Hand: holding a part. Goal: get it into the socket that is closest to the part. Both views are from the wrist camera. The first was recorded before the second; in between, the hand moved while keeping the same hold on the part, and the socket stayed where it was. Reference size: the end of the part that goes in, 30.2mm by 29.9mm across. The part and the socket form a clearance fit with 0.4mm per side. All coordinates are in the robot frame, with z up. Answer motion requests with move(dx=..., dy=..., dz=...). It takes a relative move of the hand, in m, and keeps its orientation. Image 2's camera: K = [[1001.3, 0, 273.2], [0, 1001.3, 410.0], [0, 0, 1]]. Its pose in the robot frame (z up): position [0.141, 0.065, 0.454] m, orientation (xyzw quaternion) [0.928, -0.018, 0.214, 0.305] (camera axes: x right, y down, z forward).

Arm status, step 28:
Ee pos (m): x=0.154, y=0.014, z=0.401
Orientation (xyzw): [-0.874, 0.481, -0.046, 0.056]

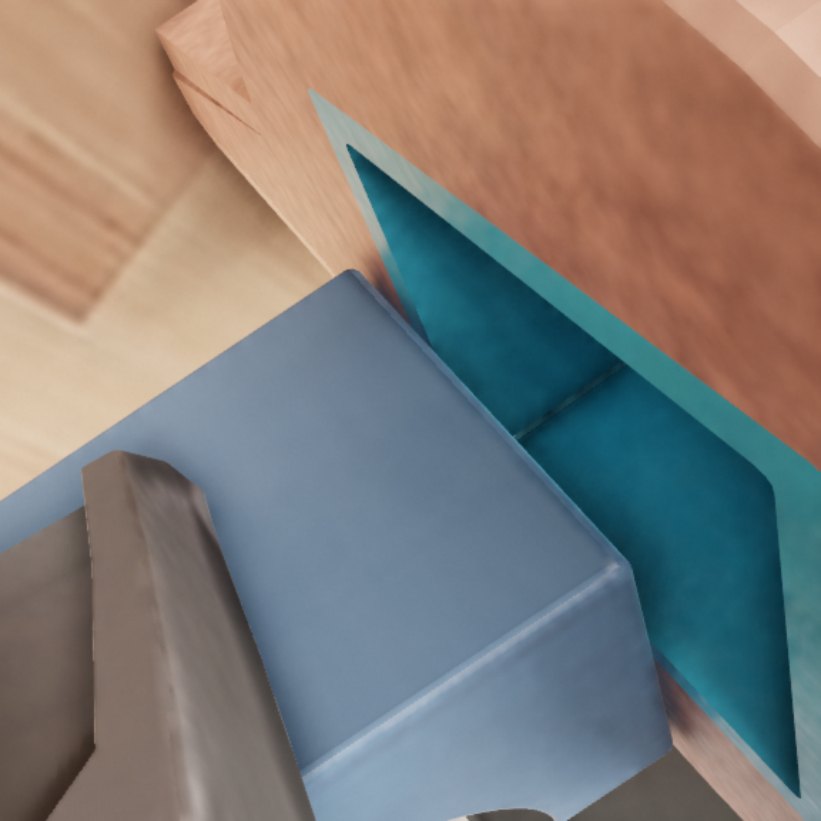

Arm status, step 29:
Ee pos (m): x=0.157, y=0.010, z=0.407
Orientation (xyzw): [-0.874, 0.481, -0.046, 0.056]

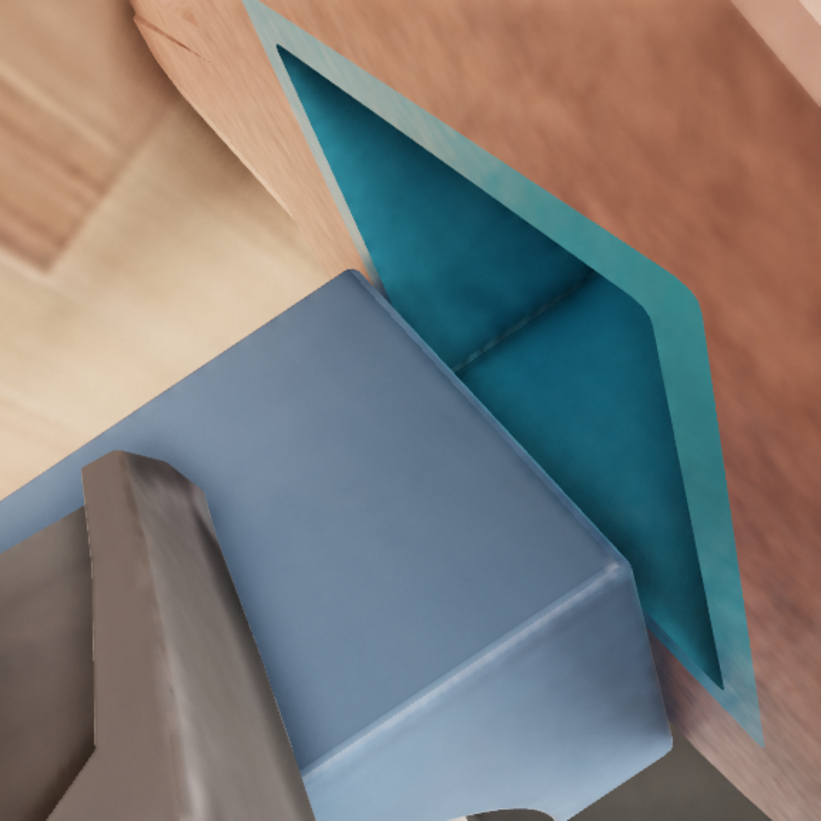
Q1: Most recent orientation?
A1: [-0.874, 0.481, -0.046, 0.056]
